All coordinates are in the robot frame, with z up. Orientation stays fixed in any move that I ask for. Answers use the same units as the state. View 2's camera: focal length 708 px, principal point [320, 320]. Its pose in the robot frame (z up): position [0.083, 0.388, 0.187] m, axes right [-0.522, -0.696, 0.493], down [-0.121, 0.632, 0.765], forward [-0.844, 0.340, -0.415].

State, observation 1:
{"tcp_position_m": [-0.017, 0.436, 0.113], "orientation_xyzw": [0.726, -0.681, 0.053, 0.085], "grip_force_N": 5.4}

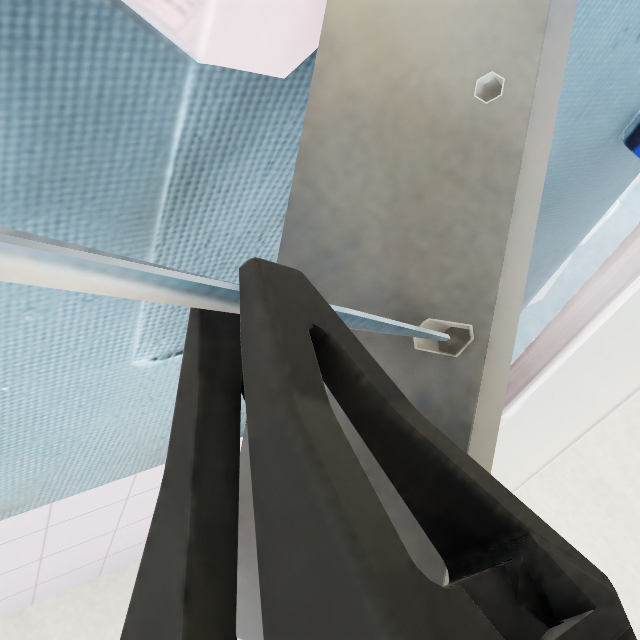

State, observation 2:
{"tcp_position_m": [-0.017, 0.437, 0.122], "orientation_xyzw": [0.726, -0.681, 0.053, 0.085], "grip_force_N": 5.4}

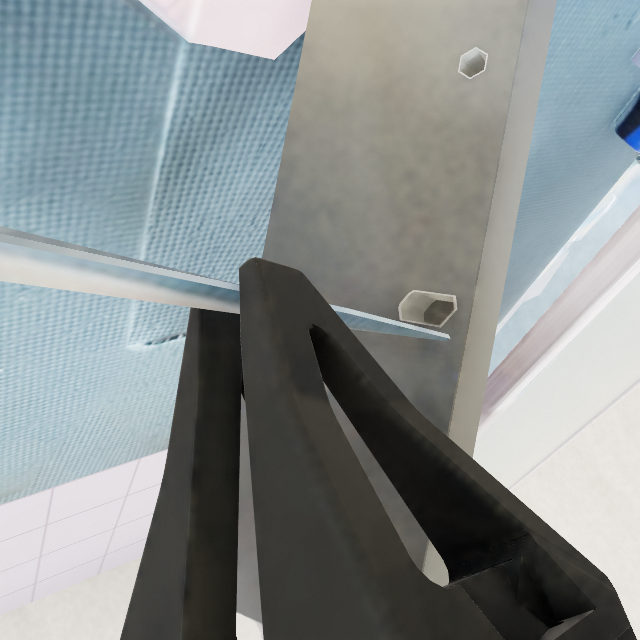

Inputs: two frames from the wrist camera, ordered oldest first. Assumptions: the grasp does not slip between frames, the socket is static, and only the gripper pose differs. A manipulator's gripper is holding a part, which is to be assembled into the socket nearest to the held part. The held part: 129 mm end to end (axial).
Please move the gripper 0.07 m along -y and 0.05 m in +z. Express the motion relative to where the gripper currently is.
[0.000, -0.070, 0.050]
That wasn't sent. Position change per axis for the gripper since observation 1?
[0.000, 0.001, 0.009]
